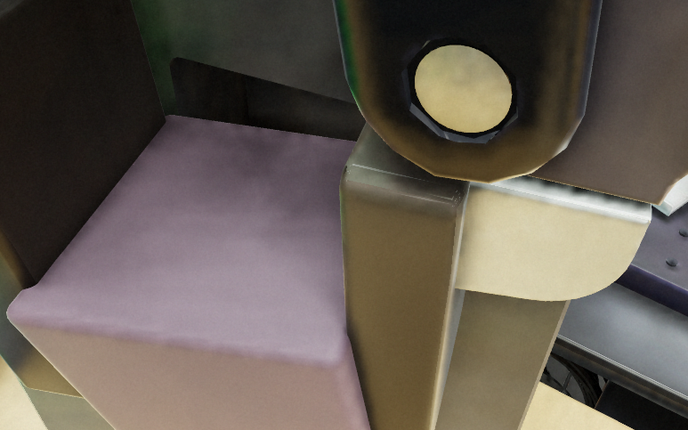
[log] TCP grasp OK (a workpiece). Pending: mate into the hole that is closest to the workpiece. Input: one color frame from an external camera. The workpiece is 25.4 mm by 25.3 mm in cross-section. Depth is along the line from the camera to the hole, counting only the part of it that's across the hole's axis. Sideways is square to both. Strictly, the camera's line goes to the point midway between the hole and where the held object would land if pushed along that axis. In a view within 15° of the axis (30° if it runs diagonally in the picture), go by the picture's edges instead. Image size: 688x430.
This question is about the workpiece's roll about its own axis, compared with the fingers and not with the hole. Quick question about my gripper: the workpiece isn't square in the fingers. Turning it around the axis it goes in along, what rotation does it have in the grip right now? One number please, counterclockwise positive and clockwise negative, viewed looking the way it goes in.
6°
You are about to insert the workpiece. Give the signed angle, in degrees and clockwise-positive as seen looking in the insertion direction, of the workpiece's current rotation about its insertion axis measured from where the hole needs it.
-8°
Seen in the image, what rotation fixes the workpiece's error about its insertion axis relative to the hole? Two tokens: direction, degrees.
clockwise 8
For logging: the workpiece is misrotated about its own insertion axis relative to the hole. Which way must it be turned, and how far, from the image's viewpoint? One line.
clockwise 8 degrees
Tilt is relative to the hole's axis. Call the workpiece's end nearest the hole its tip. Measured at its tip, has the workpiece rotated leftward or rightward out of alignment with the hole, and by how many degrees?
Leftward, 3°
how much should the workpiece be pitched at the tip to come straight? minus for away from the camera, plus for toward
-6°
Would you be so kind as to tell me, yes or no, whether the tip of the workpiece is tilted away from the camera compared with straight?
No
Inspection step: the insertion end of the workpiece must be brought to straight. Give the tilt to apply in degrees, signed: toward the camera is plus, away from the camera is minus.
-6°
